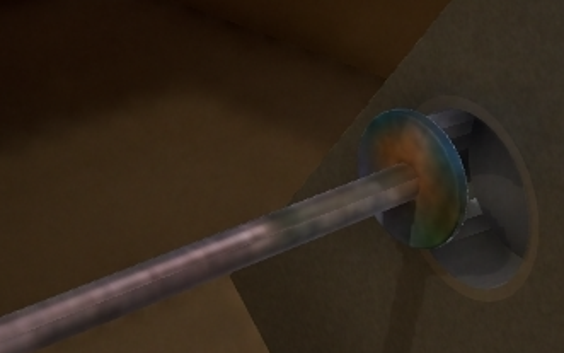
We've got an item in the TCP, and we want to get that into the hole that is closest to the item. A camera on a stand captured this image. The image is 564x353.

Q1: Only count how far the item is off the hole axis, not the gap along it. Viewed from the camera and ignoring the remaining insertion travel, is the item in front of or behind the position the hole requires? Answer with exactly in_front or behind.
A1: behind
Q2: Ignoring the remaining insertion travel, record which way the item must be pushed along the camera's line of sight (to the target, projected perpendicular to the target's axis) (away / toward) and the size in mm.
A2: Toward, 4 mm
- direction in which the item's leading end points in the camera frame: [0.74, -0.27, 0.62]
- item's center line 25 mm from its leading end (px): (274, 233)
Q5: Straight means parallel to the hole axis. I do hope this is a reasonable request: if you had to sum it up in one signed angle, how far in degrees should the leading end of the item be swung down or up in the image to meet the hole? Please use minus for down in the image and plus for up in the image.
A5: -3°
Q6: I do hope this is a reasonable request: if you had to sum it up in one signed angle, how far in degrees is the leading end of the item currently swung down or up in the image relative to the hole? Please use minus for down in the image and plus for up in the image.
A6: +3°
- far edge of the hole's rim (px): (412, 215)
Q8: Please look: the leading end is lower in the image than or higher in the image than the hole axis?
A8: higher
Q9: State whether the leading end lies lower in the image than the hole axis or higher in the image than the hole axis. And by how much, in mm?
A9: 5 mm higher
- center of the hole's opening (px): (465, 199)
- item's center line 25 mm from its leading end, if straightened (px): (263, 225)
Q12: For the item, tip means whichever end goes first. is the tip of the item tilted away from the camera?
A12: yes
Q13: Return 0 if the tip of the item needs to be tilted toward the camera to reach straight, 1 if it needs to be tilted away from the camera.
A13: 0
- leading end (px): (416, 177)
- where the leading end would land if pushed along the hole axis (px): (437, 170)
